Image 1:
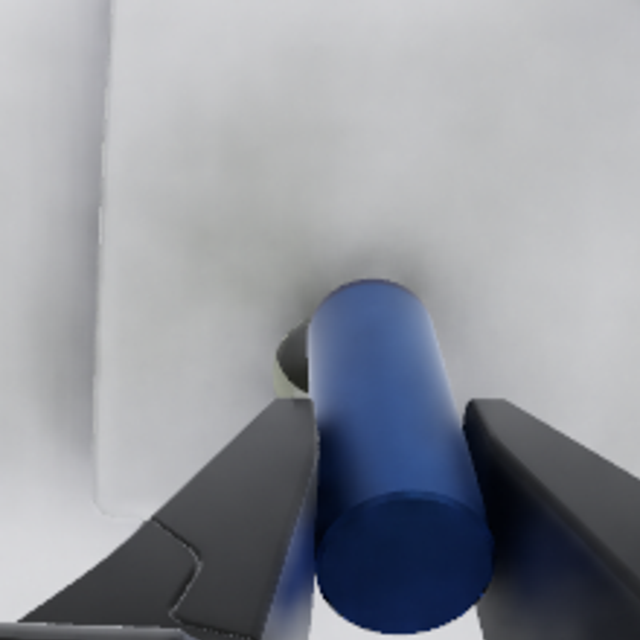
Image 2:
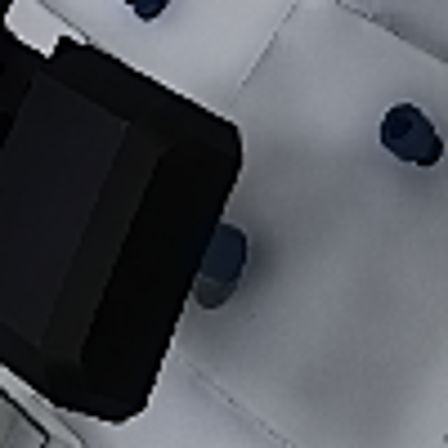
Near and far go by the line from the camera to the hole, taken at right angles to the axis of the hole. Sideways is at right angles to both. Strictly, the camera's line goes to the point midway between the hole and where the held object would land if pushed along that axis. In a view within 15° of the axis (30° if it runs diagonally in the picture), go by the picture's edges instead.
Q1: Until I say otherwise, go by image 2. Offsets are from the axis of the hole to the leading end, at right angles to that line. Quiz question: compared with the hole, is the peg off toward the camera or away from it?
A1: Toward it
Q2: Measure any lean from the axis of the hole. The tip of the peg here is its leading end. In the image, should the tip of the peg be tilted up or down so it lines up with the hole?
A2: down
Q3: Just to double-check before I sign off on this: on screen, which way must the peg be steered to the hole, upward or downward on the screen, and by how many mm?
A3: Downward, 7 mm
